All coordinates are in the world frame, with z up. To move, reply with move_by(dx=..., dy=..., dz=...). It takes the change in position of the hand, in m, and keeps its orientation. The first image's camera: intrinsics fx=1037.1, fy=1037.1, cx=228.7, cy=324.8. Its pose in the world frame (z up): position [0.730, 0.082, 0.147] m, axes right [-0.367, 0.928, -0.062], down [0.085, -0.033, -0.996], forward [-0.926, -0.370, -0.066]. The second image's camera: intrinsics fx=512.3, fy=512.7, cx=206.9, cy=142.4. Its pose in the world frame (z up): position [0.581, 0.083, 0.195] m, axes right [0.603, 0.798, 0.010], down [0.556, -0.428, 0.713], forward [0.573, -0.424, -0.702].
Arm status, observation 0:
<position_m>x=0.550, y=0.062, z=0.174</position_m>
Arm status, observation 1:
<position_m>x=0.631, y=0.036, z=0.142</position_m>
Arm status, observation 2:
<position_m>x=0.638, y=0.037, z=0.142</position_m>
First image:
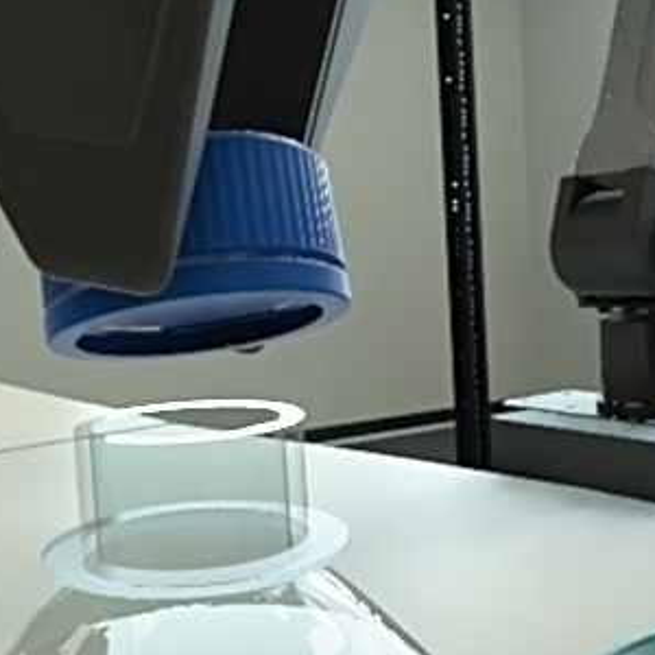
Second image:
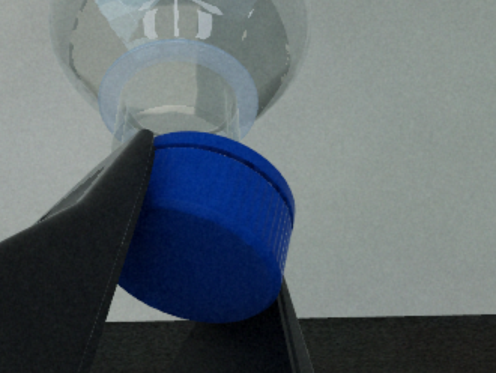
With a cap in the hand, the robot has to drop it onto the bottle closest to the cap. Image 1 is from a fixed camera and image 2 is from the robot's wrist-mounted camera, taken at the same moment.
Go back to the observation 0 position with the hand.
move_by(dx=-0.088, dy=0.025, dz=0.032)
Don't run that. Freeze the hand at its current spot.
move_by(dx=0.000, dy=0.000, dz=0.000)
